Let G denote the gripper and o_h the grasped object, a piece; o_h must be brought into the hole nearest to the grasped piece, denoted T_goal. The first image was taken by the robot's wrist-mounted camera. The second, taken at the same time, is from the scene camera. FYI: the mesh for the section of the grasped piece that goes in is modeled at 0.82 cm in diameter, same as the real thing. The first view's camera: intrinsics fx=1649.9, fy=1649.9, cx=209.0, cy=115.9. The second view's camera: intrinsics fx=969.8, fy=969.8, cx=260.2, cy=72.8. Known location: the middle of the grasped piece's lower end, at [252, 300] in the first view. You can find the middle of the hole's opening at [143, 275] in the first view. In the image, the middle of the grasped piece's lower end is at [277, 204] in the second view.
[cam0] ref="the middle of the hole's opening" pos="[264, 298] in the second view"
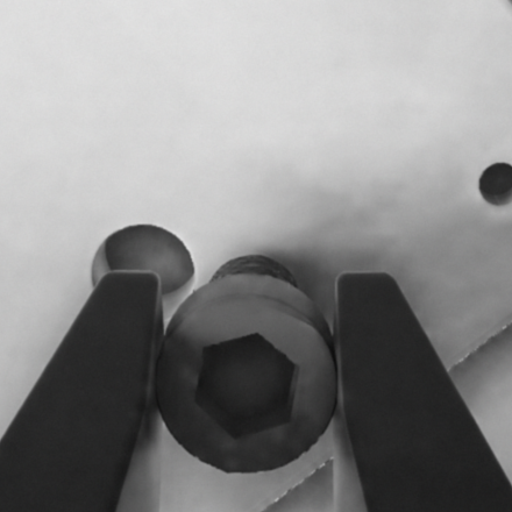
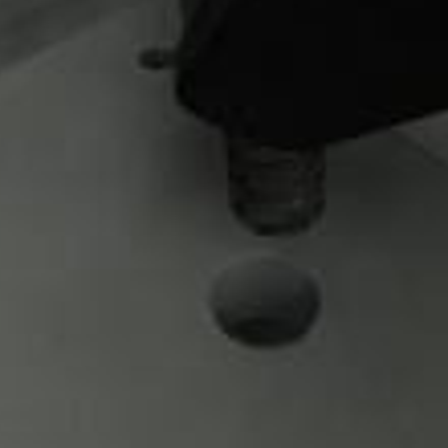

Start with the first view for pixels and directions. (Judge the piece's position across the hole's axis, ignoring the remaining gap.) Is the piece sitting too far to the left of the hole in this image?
No
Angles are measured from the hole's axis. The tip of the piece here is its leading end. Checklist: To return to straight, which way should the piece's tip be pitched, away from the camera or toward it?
The tip should be pitched 4° toward the camera.
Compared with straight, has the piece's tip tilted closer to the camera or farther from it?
Farther from the camera.
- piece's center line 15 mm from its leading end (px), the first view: [249, 341]
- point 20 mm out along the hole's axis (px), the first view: [118, 343]
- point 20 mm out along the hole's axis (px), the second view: [271, 125]
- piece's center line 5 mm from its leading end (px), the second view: [275, 165]
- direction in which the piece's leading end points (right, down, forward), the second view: [0.04, 0.75, 0.66]
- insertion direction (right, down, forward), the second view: [-0.02, 0.74, 0.67]
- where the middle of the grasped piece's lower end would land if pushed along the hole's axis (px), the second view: [277, 207]
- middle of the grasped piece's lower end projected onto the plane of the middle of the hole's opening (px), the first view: [252, 299]
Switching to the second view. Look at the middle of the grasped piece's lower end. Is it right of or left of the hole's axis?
right
